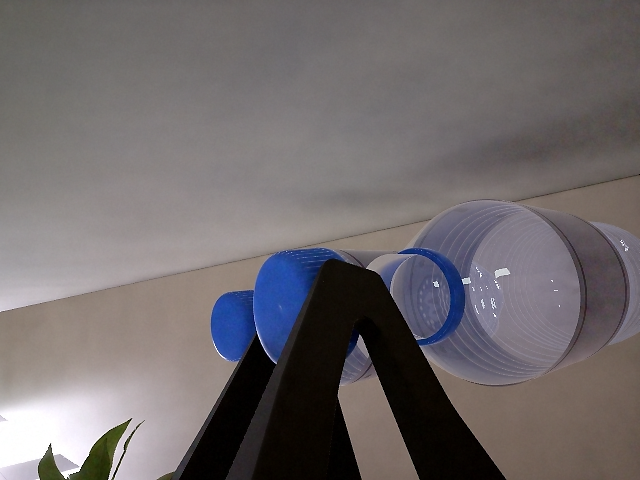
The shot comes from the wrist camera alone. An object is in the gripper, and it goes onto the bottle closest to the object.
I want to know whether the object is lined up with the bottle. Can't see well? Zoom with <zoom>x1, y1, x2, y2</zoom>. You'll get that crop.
<zoom>250, 200, 470, 420</zoom>
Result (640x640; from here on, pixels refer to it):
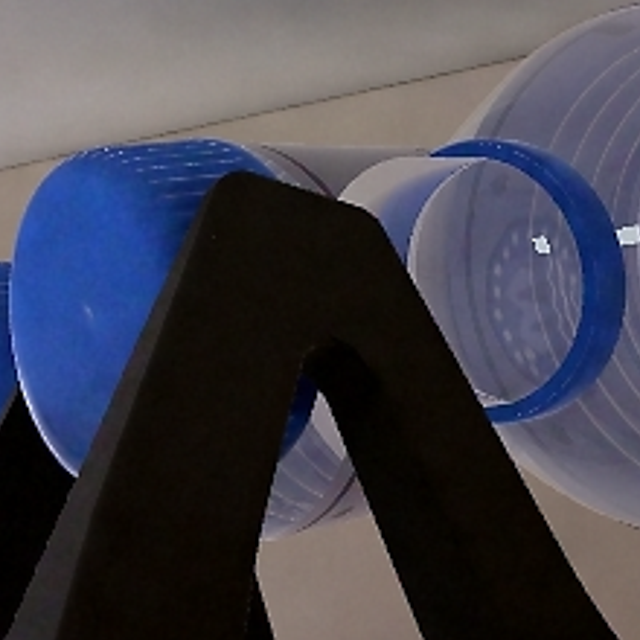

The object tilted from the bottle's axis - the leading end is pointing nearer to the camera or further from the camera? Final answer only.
Nearer

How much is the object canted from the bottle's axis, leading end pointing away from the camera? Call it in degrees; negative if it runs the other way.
-8

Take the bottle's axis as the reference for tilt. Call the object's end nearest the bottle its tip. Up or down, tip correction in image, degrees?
Down 2°

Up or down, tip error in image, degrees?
Up 2°

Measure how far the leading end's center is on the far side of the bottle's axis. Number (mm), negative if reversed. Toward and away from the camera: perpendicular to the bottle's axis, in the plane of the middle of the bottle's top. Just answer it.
1.7

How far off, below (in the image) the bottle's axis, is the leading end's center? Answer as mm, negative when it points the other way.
0.5

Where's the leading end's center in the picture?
x=215, y=307

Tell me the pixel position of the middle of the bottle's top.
x=410, y=285

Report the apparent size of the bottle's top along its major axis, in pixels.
261

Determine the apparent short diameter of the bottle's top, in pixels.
204

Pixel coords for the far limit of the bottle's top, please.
x=314, y=293

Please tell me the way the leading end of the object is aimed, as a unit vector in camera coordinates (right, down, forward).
[0.81, -0.02, 0.58]

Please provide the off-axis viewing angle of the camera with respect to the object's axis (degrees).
54

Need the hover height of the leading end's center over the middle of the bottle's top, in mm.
25.1

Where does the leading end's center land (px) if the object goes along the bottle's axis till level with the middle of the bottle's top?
x=397, y=292
